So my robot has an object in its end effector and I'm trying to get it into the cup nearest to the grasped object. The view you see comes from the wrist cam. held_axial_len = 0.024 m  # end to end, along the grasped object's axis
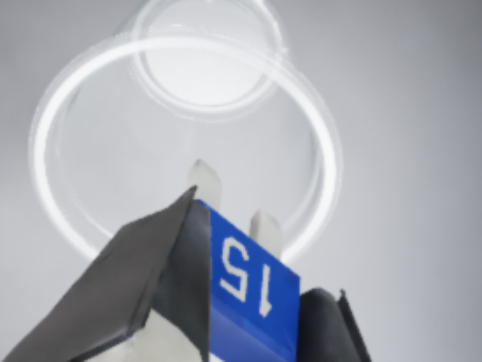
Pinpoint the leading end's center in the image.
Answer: (238, 189)
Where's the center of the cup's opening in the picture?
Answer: (184, 170)
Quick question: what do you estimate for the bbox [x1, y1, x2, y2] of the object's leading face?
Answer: [193, 154, 281, 223]
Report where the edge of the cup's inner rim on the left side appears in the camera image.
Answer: (48, 151)
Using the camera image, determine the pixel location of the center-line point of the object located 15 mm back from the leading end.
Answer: (227, 278)
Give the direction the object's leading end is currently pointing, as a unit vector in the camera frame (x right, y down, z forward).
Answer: [0.08, -0.62, 0.78]
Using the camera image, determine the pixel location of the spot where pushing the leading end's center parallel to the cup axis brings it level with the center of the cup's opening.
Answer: (239, 176)
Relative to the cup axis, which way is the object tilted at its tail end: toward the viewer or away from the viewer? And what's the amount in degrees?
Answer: 12.7° away
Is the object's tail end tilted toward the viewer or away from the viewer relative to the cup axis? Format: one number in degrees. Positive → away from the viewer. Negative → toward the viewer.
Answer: +12.7
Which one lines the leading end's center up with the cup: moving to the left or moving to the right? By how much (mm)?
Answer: 8 mm left
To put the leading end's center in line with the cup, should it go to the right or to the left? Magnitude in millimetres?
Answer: 8 mm left
